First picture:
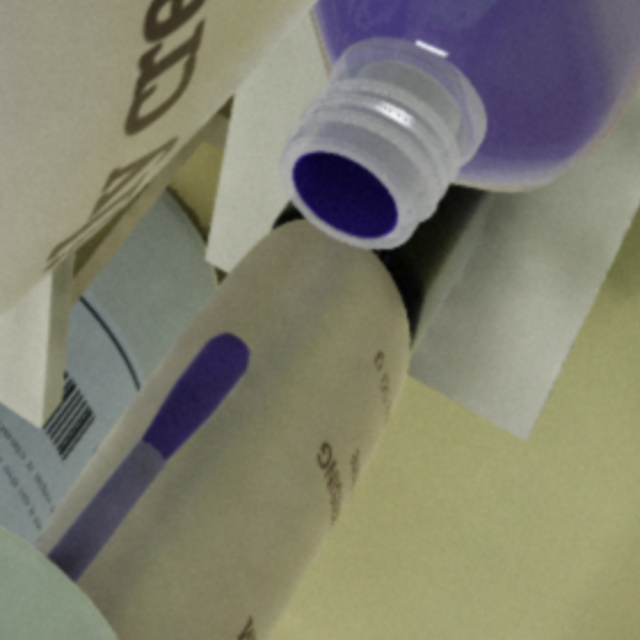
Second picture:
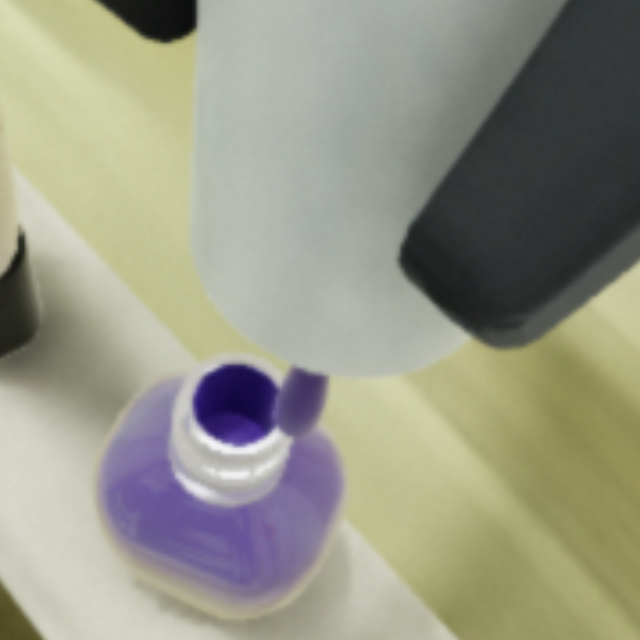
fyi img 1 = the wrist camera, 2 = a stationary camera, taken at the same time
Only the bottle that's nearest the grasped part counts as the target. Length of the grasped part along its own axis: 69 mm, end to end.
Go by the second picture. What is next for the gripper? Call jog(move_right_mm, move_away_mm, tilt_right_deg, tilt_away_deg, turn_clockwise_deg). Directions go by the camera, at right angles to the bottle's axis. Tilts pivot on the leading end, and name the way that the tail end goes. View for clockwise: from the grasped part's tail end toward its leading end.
jog(-5.5, 6.2, 1, 2, 0)
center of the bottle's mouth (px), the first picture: [343, 196]
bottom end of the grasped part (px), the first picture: [235, 345]
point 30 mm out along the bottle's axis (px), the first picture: [158, 467]
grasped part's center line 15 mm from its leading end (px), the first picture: [132, 478]
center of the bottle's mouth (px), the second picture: [237, 403]
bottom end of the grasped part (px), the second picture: [295, 422]
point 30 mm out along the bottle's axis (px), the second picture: [271, 223]
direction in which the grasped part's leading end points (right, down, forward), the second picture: [0.06, 0.48, 0.87]
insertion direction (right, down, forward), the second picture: [0.02, 0.51, 0.86]
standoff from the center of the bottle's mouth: 12.7 mm
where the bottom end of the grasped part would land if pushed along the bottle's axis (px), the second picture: [275, 473]
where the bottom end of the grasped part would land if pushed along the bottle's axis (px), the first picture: [305, 242]
